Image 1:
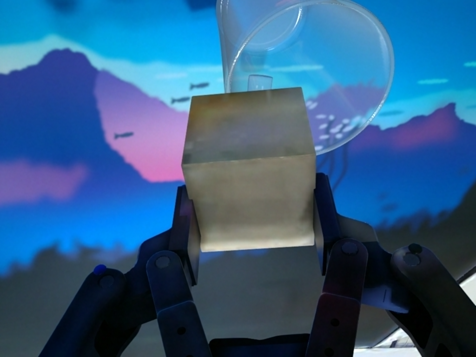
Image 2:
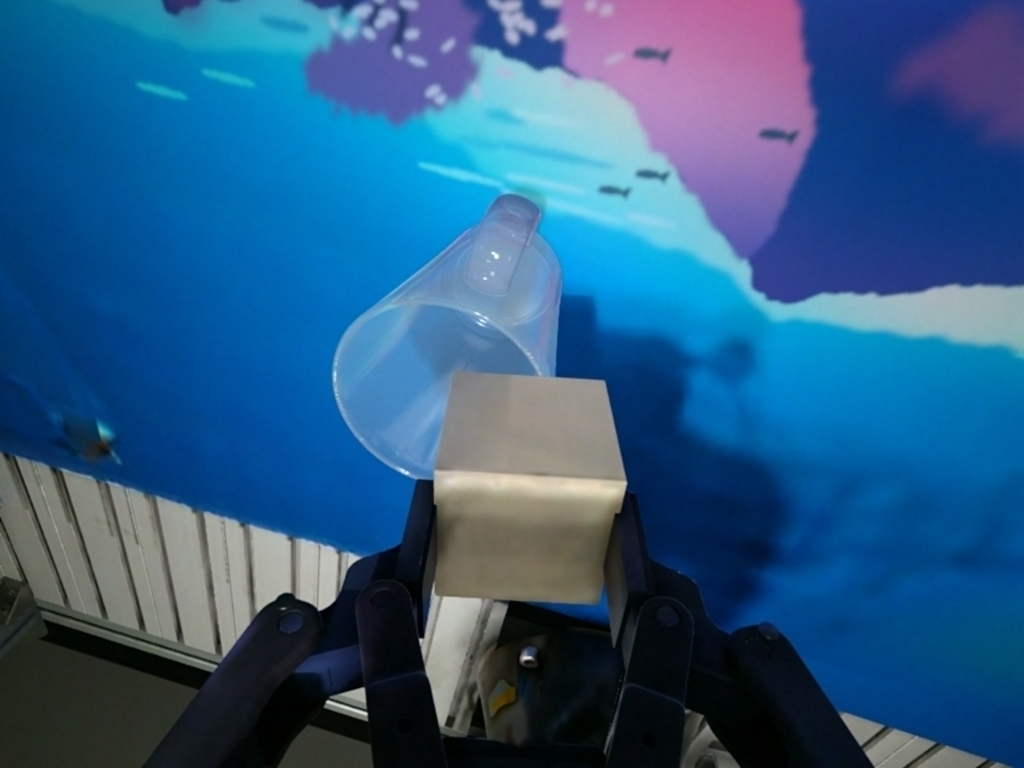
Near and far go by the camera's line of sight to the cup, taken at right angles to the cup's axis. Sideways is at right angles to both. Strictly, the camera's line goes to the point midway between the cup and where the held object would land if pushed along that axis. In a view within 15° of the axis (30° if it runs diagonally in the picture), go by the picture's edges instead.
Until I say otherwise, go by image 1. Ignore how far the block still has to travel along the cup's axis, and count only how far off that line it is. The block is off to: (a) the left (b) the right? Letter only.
a
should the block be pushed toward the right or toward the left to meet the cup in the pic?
toward the right
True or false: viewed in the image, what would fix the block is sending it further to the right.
True
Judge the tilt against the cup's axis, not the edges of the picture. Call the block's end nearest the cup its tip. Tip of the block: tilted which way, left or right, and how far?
10° to the right
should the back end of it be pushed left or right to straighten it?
right
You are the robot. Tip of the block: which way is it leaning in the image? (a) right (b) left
a
